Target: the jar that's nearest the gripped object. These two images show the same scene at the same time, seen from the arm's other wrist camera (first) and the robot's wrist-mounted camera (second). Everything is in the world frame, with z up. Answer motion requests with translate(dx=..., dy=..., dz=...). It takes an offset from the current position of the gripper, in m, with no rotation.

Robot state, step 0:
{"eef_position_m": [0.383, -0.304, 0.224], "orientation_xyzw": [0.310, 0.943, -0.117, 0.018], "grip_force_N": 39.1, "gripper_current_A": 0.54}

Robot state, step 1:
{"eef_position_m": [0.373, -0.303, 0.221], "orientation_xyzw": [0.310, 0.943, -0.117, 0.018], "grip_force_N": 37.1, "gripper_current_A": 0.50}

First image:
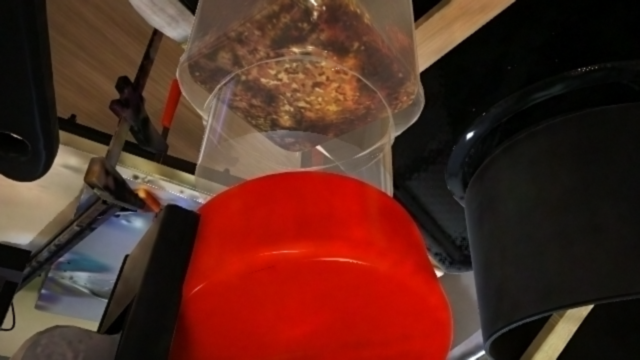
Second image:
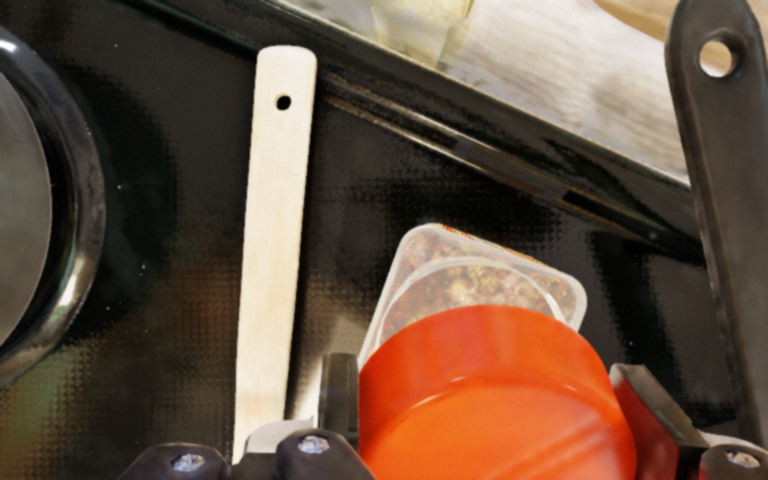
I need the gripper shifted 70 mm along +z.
translate(dx=0.000, dy=0.000, dz=0.070)
